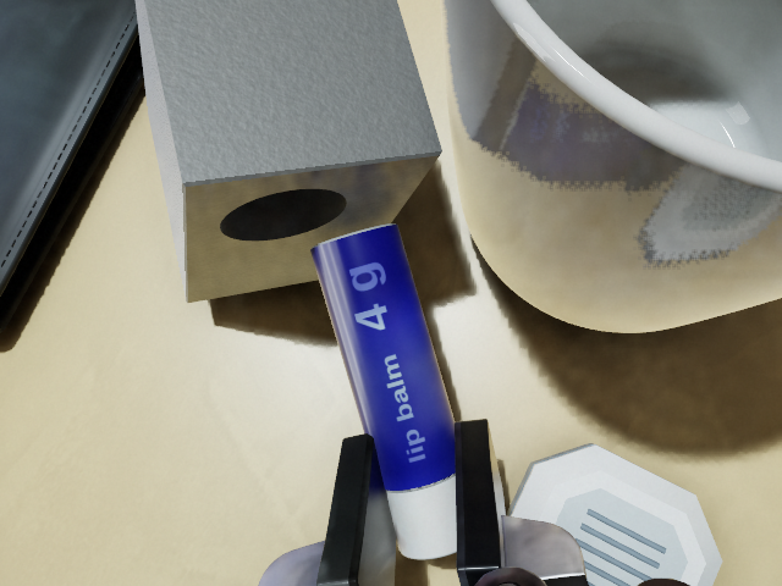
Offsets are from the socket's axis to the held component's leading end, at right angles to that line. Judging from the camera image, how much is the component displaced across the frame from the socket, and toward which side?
12.5 mm toward the right
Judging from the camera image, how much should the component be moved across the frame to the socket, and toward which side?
12.5 mm toward the left
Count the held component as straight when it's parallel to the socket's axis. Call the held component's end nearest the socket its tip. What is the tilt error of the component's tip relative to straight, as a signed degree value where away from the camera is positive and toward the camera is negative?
-13.8°
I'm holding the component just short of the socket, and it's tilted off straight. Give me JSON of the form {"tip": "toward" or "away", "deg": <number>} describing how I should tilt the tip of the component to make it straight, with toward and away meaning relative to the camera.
{"tip": "away", "deg": 13.8}
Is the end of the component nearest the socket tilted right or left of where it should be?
left
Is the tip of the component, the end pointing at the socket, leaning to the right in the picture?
No
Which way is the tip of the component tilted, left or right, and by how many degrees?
Left, 2.2 degrees
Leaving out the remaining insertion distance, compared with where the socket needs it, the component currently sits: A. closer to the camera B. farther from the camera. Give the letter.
B
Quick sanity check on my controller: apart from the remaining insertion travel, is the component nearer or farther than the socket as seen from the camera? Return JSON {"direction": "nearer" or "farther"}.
{"direction": "farther"}
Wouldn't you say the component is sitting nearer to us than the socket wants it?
No
